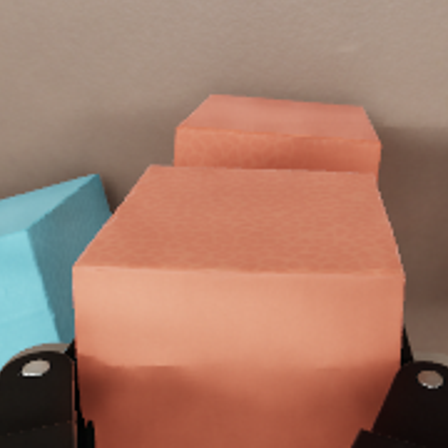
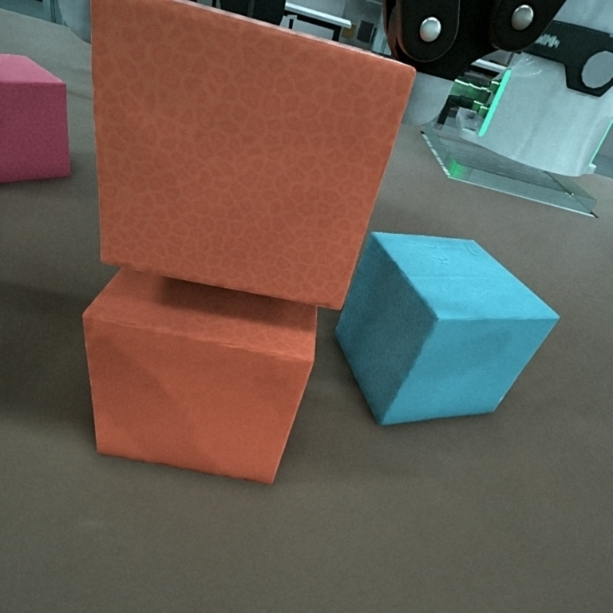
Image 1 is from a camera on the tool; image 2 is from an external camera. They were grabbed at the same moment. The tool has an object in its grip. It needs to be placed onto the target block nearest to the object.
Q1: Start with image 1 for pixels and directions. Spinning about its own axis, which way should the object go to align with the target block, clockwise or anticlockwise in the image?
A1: It should go clockwise.
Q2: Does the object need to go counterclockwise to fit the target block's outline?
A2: No
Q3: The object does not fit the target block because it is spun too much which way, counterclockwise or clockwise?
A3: counterclockwise
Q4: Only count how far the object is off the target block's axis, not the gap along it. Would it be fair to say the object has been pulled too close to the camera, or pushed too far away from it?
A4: pushed
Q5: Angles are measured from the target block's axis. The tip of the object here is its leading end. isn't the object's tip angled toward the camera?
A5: yes
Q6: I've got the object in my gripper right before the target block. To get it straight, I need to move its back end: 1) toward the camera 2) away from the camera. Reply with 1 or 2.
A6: 1
